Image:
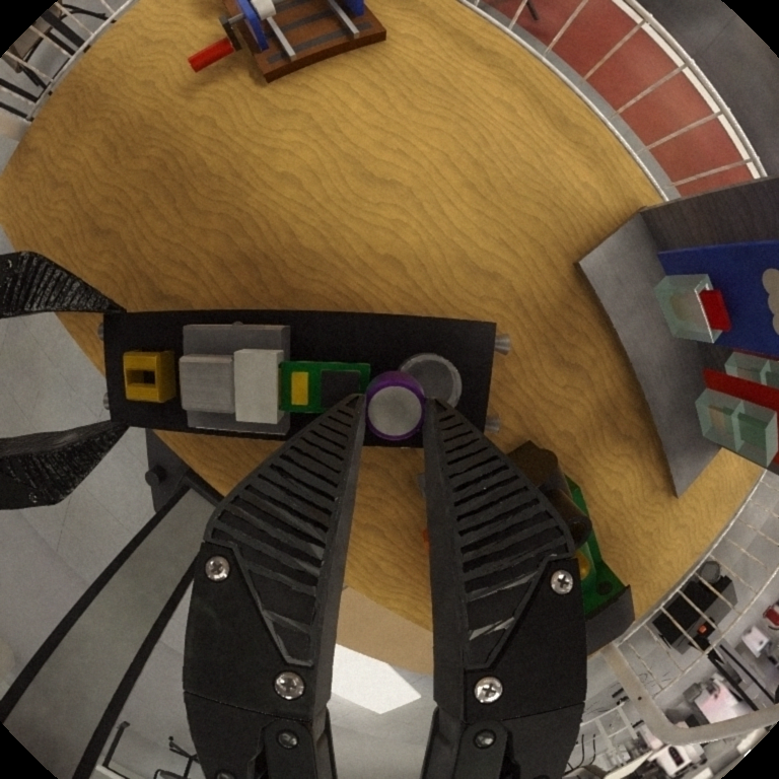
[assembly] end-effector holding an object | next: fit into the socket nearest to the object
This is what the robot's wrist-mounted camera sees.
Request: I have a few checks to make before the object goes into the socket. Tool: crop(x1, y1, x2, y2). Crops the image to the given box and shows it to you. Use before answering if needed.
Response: crop(270, 300, 480, 510)
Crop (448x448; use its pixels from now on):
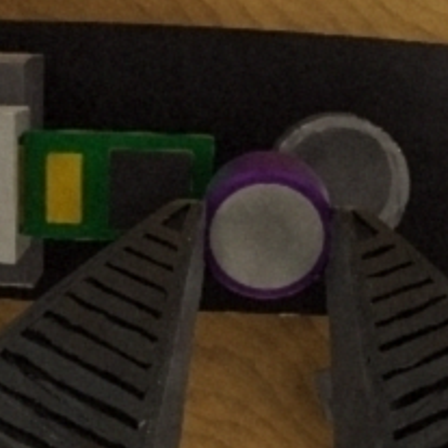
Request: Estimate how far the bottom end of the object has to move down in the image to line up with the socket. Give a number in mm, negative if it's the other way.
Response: -0.6
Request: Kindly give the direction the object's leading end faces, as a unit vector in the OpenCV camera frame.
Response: [0.01, -0.31, 0.95]
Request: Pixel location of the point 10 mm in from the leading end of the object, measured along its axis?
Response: (266, 237)
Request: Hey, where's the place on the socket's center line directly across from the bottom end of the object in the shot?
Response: (351, 206)
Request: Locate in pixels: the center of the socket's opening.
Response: (338, 188)
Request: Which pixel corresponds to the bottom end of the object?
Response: (266, 211)
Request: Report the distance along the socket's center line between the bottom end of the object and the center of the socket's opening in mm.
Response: 11.5 mm
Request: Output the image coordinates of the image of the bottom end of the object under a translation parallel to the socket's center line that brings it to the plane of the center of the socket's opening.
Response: (261, 193)
